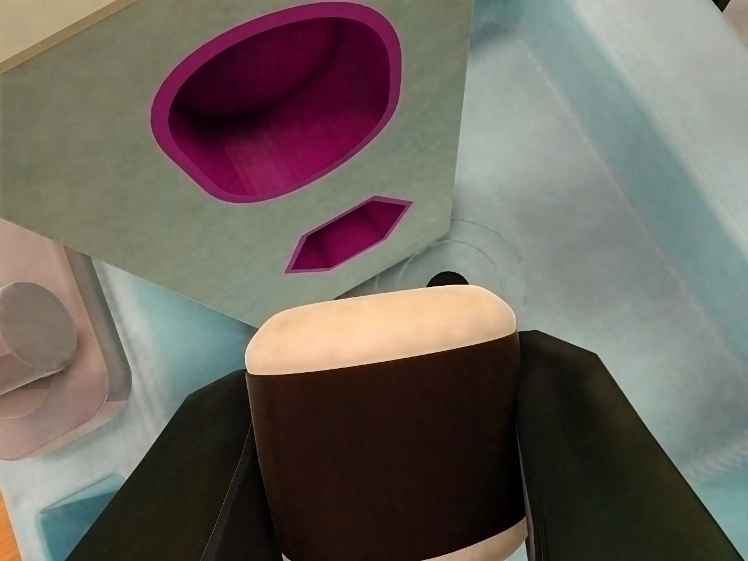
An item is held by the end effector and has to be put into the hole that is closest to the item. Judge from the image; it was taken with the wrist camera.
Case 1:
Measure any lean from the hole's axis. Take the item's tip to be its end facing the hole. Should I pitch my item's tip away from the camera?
Yes.
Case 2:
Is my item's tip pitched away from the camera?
No.
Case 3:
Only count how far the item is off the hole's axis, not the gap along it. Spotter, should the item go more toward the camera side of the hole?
No
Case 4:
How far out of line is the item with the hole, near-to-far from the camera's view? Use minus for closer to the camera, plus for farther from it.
-11.5 mm
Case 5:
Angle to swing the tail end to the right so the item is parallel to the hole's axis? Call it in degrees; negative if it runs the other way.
21
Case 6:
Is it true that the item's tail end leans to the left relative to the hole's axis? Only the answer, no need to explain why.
Yes
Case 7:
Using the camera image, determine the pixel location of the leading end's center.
x=373, y=294
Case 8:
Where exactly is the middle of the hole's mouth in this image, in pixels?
x=290, y=118
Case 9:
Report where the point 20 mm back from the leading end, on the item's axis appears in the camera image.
x=394, y=441
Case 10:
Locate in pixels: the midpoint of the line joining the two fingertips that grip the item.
x=402, y=414
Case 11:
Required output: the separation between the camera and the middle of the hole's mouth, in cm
9.7 cm
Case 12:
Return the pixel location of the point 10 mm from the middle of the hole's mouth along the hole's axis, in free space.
x=316, y=164
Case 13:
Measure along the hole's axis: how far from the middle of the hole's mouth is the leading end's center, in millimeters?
37.3 mm
